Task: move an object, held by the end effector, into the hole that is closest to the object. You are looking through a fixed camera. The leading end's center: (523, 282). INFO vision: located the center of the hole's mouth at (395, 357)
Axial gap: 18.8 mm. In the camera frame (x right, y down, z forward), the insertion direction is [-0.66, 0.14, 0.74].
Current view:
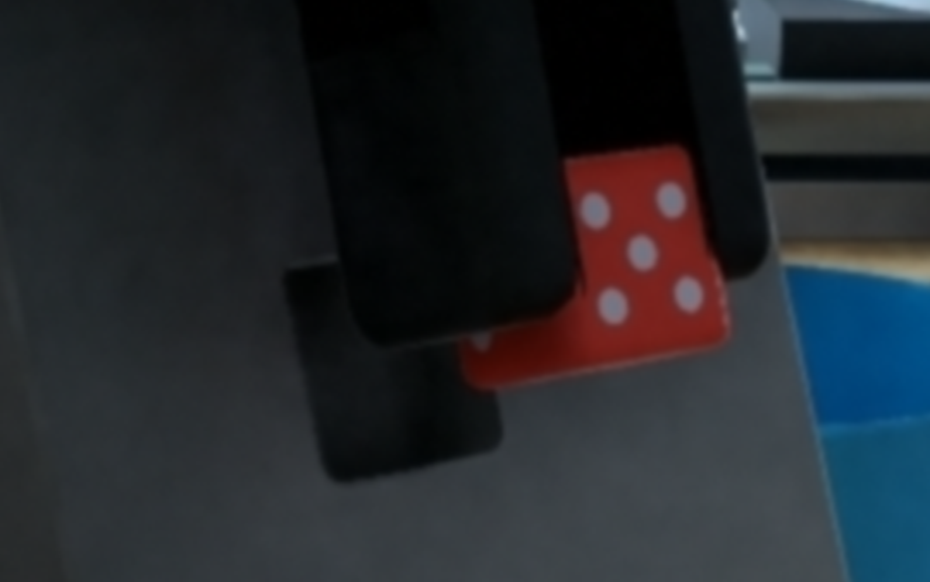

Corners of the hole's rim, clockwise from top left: (279, 262), (462, 233), (507, 449), (326, 487)
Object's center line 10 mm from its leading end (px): (600, 263)
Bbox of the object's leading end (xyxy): [422, 173, 620, 394]
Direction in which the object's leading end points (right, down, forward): [-0.64, 0.12, 0.76]
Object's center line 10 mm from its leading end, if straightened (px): (602, 261)
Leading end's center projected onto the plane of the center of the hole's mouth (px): (384, 318)

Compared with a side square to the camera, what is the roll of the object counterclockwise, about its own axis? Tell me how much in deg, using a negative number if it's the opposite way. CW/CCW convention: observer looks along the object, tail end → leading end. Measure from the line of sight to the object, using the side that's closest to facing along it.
-4.2

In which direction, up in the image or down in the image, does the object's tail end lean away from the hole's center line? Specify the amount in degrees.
0.7 deg down

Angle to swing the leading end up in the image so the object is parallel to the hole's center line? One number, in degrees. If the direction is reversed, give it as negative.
-0.7

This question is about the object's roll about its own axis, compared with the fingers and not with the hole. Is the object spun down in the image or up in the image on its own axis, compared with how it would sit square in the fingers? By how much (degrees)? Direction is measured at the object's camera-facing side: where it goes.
0.2 deg up

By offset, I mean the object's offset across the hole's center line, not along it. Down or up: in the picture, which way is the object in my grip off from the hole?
up

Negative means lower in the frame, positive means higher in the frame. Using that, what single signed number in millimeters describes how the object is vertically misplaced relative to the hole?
+3 mm

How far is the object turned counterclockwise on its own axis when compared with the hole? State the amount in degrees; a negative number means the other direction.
-1.1

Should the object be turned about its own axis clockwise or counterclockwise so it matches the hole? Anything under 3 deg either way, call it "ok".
ok
